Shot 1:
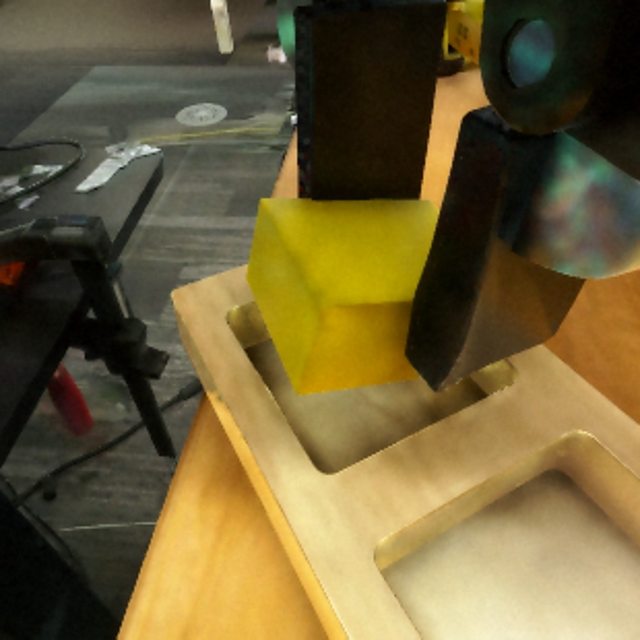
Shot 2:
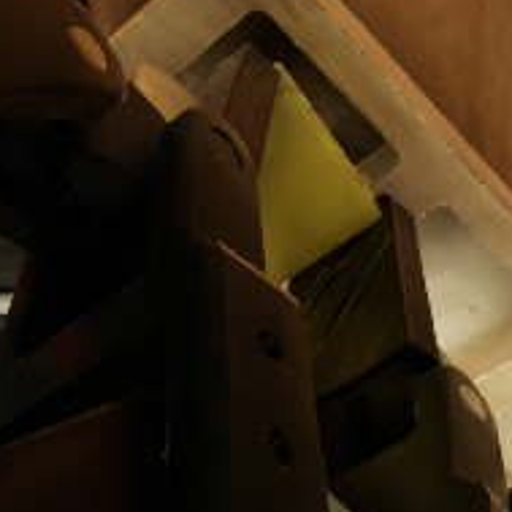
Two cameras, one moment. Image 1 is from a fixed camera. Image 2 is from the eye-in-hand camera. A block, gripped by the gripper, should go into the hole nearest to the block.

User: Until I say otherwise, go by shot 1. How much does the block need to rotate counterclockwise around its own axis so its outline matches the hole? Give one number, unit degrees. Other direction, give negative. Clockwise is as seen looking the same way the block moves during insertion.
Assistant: 8
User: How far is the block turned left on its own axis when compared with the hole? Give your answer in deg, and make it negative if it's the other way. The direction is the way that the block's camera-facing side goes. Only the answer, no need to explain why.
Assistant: 8
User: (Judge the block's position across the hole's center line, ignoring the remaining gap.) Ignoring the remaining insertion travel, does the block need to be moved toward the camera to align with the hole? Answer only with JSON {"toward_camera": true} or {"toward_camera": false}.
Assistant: {"toward_camera": false}
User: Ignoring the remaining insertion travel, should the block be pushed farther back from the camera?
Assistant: Yes.
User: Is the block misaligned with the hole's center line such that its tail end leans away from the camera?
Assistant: yes
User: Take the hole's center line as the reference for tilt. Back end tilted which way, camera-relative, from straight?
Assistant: Away from the camera.
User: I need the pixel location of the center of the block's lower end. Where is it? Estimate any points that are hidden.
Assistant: (358, 323)
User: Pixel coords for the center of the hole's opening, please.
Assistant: (362, 343)
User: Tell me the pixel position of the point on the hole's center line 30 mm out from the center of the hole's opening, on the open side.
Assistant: (369, 197)
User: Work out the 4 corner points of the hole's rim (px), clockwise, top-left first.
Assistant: (221, 315), (389, 251), (526, 376), (322, 481)
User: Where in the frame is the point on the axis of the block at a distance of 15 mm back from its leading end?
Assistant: (383, 246)
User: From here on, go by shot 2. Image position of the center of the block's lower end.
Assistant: (248, 174)
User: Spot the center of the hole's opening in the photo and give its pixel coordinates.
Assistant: (256, 147)
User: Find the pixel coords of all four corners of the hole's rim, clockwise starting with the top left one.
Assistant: (108, 133), (259, 3), (406, 161), (253, 267)
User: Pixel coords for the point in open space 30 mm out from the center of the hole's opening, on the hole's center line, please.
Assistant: (232, 241)
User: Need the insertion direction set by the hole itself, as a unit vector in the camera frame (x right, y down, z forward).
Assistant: [0.10, -0.47, 0.88]
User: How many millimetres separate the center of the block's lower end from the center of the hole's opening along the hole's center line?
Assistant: 6.9 mm
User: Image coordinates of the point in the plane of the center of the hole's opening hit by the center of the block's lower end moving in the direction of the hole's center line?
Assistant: (252, 155)
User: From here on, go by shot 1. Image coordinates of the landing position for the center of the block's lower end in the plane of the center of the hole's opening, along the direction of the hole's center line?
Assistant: (357, 350)
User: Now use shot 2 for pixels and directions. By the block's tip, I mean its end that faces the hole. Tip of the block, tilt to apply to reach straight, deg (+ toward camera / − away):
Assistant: 12°
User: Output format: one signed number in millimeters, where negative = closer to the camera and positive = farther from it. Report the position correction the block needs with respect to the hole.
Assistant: -1.9
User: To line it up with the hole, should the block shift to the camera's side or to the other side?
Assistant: the camera's side
